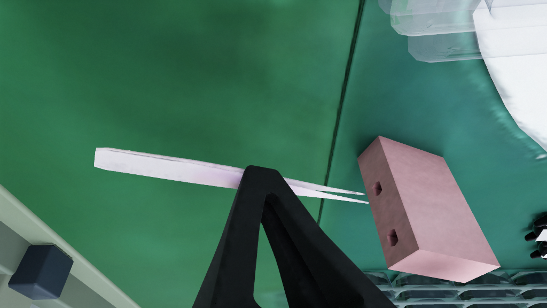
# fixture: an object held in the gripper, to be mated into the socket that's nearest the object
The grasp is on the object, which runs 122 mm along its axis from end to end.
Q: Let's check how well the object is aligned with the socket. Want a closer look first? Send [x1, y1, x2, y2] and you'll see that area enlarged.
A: [310, 150, 410, 250]
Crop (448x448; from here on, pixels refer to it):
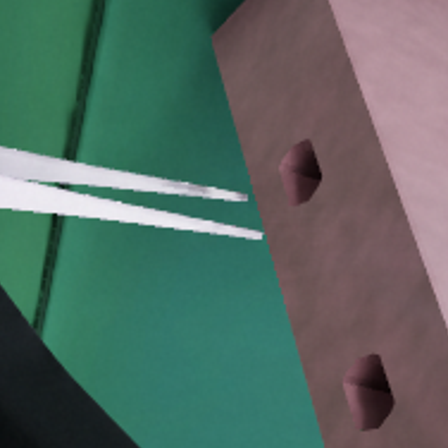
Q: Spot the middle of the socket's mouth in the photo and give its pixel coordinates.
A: (300, 173)
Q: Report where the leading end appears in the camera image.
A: (252, 216)
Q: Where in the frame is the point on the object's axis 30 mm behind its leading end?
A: (30, 182)
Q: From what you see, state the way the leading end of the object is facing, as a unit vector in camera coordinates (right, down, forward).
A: [0.89, 0.18, 0.41]
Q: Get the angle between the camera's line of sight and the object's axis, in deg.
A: 49 degrees
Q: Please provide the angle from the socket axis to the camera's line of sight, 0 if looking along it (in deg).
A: 52 degrees
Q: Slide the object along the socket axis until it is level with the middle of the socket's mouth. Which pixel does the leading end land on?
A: (299, 228)
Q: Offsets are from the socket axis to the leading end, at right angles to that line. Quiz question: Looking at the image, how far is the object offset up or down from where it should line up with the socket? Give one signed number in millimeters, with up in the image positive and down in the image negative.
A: -6 mm
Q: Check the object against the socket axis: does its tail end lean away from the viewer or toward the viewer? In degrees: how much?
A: toward, 5 degrees
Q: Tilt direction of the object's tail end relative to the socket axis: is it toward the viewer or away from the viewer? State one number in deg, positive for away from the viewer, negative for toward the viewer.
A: -5
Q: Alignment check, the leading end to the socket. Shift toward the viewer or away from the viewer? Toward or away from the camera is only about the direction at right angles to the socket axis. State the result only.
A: away
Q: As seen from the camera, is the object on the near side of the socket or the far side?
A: near
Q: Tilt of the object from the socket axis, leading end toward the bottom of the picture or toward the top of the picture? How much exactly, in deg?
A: up, 5 degrees
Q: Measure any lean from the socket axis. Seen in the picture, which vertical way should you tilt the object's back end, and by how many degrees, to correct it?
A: Up, 5°
